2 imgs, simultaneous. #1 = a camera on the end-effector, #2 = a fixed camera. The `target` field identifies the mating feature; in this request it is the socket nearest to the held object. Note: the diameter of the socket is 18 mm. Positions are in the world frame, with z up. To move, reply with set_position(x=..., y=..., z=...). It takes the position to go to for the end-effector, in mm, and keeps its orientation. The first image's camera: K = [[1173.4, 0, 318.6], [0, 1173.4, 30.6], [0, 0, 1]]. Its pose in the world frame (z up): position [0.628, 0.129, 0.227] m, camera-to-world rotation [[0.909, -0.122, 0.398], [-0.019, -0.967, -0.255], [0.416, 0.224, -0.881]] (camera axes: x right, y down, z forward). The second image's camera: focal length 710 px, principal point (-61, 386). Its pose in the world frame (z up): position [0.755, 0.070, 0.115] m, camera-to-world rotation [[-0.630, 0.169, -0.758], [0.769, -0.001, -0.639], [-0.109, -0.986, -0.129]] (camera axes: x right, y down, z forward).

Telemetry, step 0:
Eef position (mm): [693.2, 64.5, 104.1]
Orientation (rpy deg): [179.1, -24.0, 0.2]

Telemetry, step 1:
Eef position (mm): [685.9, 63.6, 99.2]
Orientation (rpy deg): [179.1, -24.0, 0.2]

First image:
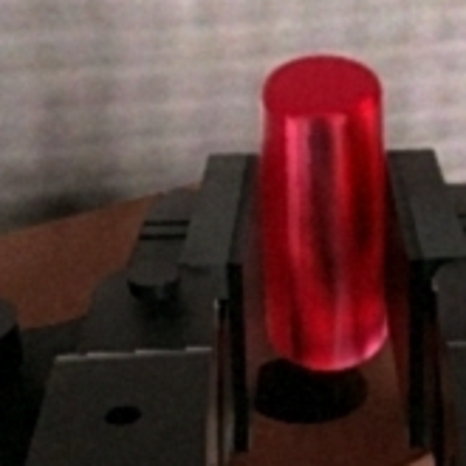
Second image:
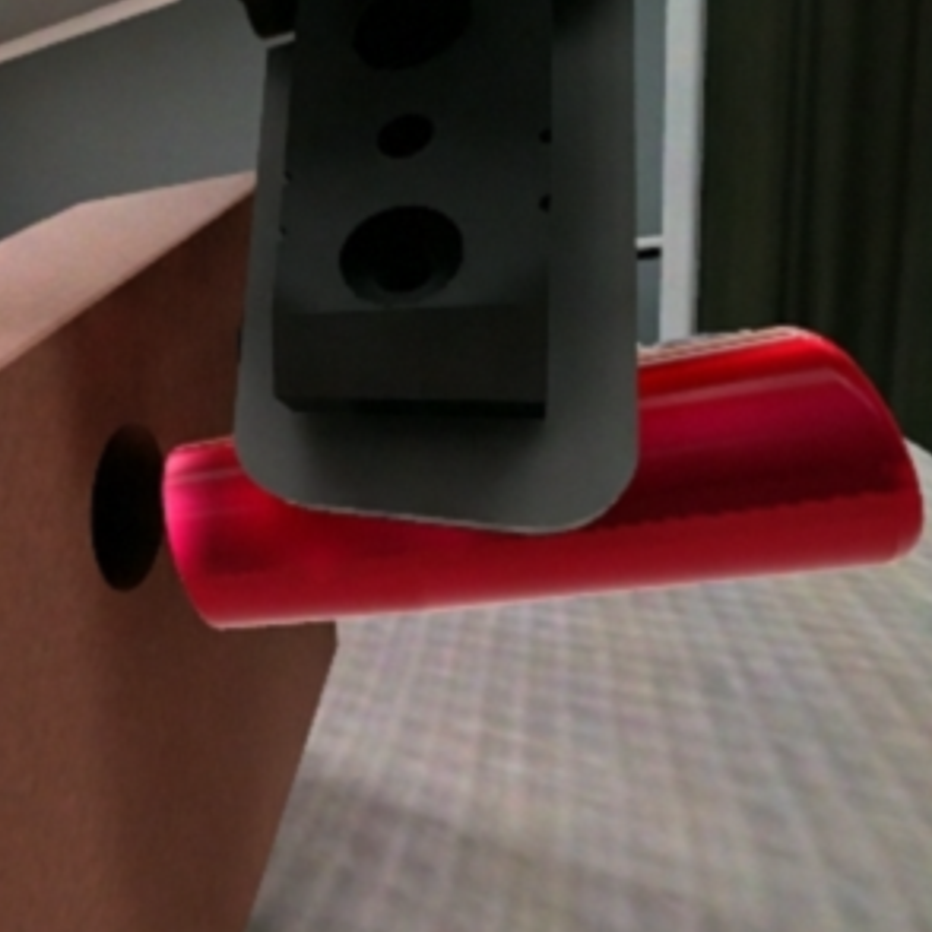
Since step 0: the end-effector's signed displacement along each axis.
[-7.3, -0.9, -4.9]
